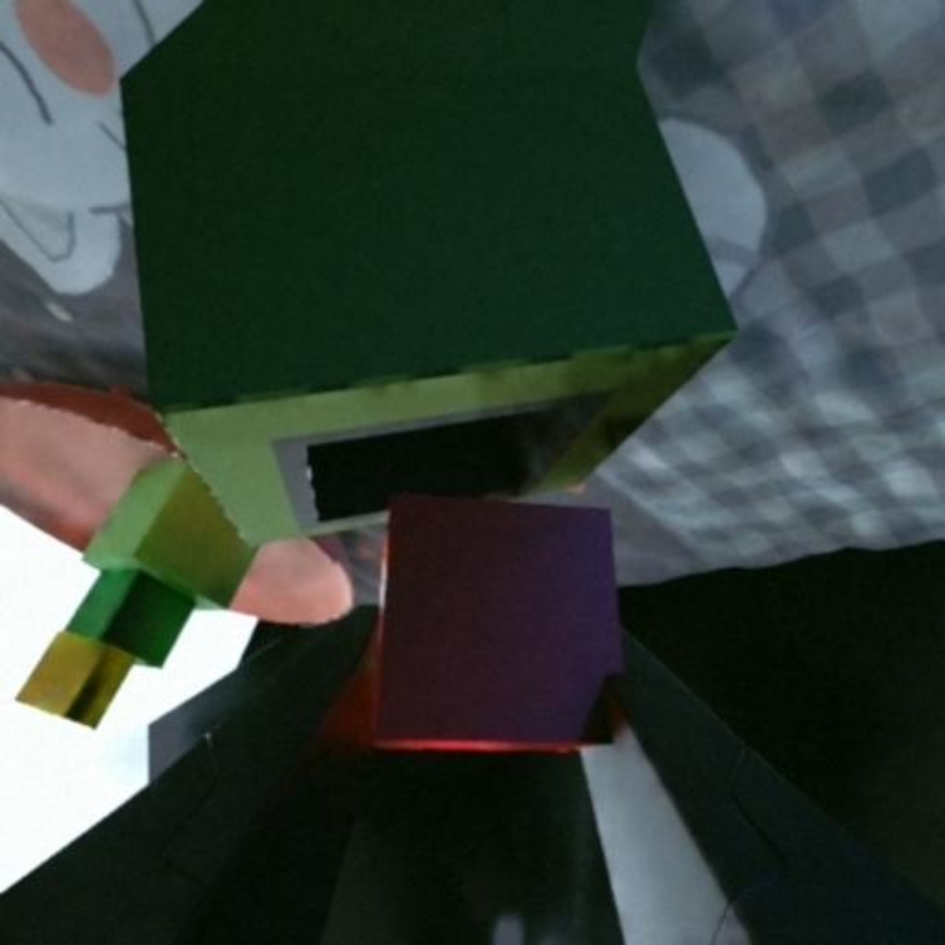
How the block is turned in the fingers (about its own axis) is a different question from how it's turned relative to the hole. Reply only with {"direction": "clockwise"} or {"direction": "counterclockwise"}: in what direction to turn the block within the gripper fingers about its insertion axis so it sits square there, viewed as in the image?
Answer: {"direction": "counterclockwise"}
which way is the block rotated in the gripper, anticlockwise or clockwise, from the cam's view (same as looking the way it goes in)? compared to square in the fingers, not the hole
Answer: clockwise
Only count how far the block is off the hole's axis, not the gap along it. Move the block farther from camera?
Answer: No
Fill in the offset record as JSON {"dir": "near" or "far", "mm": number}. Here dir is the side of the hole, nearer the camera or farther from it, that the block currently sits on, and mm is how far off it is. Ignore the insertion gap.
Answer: {"dir": "far", "mm": 15}
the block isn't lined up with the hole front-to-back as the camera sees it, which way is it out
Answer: back, away from the camera
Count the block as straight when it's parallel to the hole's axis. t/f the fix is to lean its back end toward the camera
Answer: false
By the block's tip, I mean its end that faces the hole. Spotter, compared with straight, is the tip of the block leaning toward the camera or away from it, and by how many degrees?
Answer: Away from the camera, 8°
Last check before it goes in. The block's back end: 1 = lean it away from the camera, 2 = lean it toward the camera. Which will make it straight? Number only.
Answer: 1
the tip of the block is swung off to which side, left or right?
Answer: right
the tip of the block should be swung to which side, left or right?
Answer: left
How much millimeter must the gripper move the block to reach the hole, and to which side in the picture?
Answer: 5 mm to the left
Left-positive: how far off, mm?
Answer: -5 mm
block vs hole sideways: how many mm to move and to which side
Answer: 5 mm, left
